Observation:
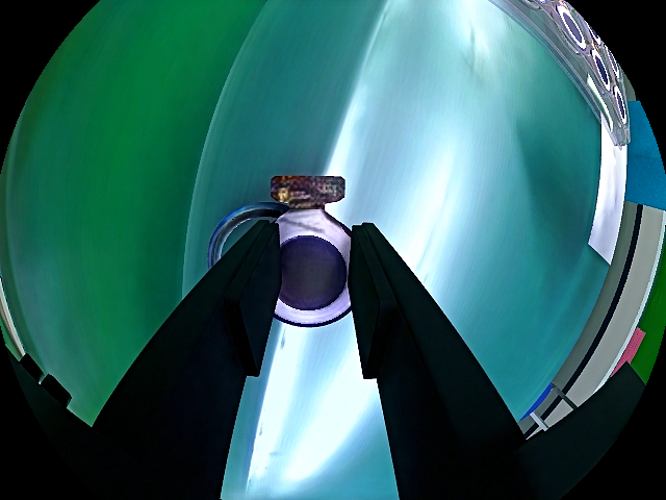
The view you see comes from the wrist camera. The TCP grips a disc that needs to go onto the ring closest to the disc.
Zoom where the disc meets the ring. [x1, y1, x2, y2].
[170, 80, 480, 390]
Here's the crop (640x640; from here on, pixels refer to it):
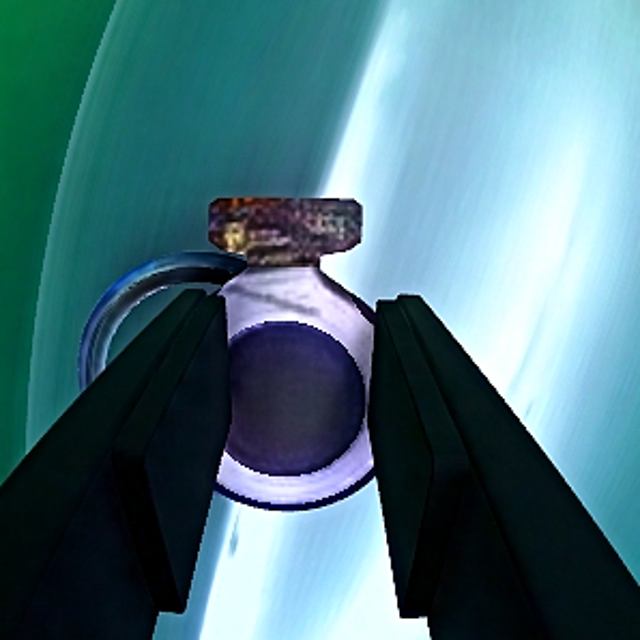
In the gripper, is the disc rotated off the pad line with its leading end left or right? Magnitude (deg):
Can't tell exactly from this view: somewhere between 9 degrees left and 22 degrees right. I'd look again from closer, or from another side.
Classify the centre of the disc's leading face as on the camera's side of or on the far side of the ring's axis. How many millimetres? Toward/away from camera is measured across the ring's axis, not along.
Camera's side, 10 mm
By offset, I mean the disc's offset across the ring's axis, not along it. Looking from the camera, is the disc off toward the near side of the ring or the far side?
Near side
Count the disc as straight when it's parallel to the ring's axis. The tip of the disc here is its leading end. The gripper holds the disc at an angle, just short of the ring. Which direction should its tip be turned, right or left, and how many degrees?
Left, 5 degrees
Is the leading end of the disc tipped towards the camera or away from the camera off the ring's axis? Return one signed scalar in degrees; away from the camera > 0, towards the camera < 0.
1
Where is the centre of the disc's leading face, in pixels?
x=283, y=359
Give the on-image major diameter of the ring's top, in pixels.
256 px
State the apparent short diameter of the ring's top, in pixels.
240 px
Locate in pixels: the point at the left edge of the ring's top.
x=75, y=357
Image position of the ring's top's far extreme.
x=179, y=496
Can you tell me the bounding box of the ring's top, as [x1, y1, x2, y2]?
[75, 253, 328, 499]
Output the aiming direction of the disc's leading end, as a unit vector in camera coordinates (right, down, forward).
[-0.05, -0.24, 0.97]
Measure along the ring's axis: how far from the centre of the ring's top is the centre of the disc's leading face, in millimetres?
5 mm
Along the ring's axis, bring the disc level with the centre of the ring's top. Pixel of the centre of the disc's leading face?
x=283, y=351
